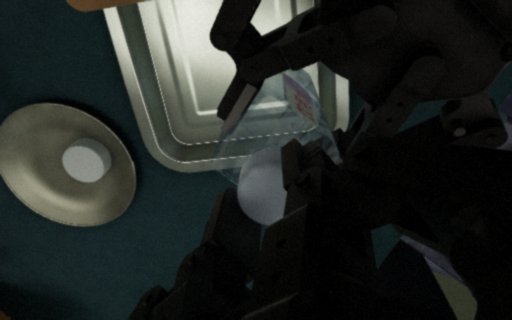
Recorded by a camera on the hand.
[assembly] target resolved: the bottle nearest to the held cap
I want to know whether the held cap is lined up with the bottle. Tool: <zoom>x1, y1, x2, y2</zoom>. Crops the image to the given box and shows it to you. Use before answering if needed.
<zoom>200, 110, 340, 250</zoom>
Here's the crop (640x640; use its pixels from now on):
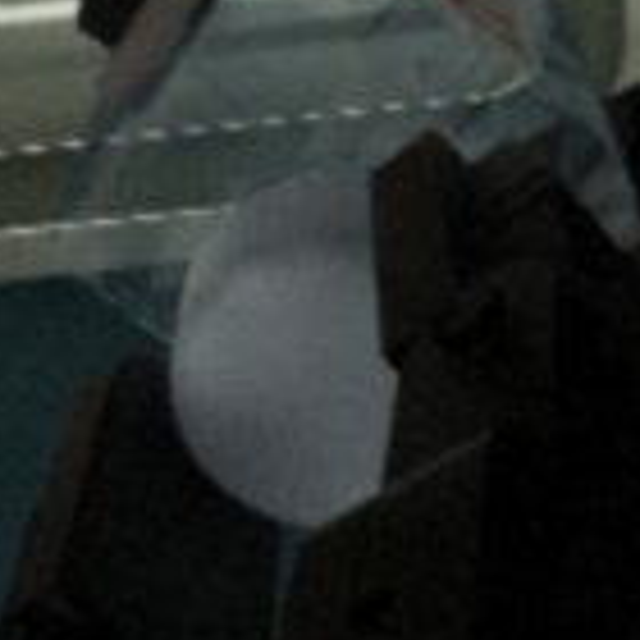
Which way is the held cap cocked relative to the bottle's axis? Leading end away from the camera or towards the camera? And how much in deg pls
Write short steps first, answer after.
If it were straight, the held cap would be seen about 30° from end-on
It's seen about 26° from end-on
Its back end leans 30 - 26 = 4° towards the camera, so its leading end points away from the camera
Answer: Away, 4°
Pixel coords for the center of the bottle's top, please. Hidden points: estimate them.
(337,253)
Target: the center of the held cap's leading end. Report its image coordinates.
(334,315)
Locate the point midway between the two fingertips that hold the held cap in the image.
(322,369)
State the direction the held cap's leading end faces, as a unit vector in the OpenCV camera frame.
[0.05, -0.39, 0.92]
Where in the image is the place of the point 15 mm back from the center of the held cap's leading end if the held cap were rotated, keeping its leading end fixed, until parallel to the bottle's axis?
(334,401)
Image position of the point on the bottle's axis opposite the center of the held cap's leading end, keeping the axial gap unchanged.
(337,316)
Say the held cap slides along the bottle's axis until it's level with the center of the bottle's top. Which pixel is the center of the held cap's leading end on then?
(334,252)
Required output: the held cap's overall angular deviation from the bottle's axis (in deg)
4°
